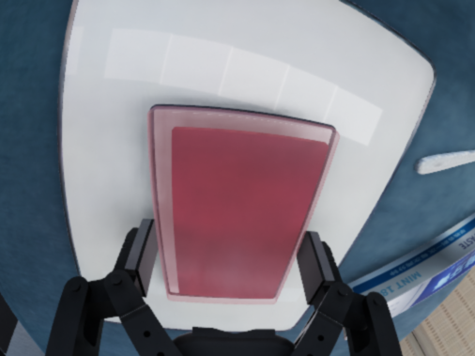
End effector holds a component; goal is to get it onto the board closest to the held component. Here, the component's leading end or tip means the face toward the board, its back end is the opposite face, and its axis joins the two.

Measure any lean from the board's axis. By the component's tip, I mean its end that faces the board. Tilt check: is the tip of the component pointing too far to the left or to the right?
right

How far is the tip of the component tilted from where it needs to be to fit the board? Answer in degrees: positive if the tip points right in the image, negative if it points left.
+6°

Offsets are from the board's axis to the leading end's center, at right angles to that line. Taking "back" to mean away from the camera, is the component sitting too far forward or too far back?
too far forward

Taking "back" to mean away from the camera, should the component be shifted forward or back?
back

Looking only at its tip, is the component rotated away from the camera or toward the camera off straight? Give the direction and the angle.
Toward the camera, 2°

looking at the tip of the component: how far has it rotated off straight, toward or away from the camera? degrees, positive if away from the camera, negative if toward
-2°

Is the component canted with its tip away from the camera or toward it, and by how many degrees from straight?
Tip toward the camera, 2°

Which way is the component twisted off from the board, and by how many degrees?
Counterclockwise, 8°

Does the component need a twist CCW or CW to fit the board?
It needs an 8° twist CW.
